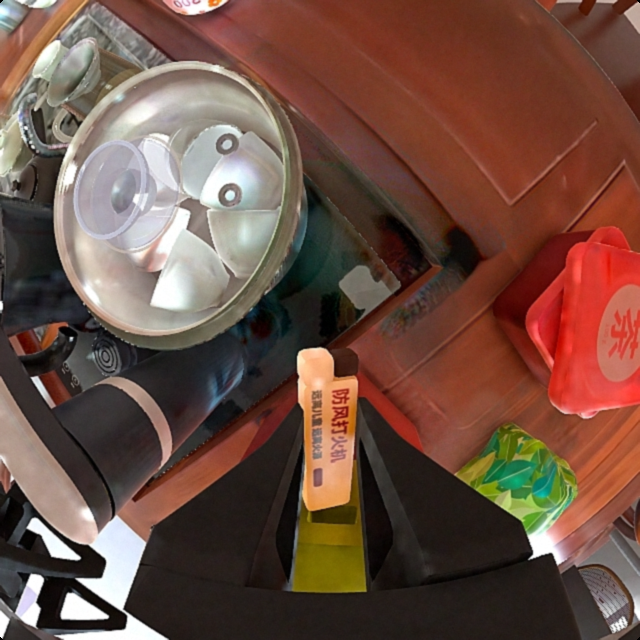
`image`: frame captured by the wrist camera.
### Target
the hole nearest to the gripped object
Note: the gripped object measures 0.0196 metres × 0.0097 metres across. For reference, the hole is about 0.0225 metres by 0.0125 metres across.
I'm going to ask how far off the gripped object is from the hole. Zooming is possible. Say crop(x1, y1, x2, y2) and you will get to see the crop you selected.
crop(230, 360, 430, 560)
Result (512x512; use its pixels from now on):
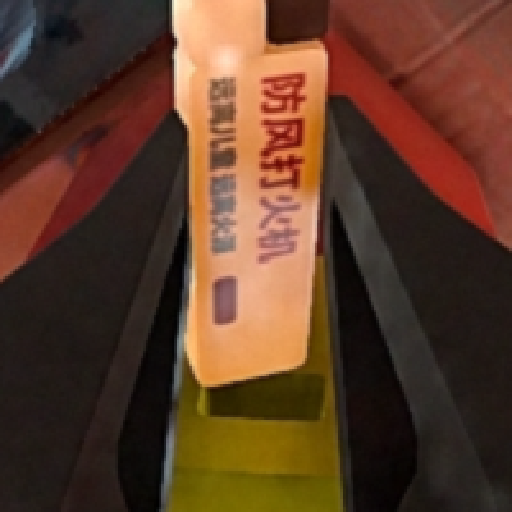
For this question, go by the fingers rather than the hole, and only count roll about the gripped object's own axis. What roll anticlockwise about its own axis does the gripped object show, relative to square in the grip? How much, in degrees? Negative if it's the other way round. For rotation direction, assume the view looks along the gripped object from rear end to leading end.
17
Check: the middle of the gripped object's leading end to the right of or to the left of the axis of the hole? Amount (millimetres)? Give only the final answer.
left, 3.0 mm
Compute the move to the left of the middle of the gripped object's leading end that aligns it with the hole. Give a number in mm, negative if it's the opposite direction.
-3.0
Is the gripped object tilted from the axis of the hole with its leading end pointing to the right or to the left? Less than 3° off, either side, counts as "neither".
neither
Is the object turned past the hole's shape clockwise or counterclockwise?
counterclockwise
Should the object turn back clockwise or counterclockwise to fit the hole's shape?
clockwise
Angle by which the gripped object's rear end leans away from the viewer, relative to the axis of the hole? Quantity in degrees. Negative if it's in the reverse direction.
-5
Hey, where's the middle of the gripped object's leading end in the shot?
(245, 361)
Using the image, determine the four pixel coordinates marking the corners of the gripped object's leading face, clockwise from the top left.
(186, 352), (288, 332), (306, 369), (200, 392)
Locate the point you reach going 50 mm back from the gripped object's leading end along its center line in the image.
(249, 125)
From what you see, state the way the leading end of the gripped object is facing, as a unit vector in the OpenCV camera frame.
[0.00, 0.96, 0.27]
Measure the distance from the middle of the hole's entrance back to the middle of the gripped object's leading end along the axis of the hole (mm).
8.6 mm
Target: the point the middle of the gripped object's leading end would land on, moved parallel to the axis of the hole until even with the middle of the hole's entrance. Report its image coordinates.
(246, 394)
